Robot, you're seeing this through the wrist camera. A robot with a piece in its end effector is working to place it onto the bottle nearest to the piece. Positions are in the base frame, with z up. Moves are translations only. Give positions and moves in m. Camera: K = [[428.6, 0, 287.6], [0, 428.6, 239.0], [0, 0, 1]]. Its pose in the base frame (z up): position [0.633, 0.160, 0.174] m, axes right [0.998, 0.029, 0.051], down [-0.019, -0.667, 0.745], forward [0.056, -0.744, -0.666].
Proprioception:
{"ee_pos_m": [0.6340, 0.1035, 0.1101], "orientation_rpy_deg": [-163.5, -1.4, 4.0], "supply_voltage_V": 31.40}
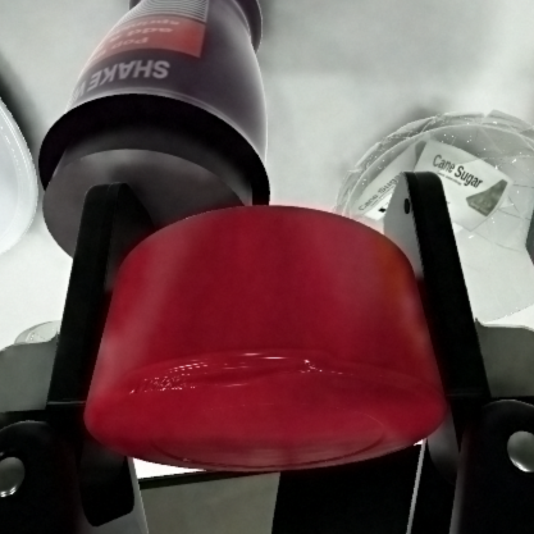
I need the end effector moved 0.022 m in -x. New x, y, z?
[0.6120, 0.1035, 0.1101]
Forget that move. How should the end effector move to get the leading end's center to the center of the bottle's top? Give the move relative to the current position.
[-0.0241, -0.0047, -0.0218]
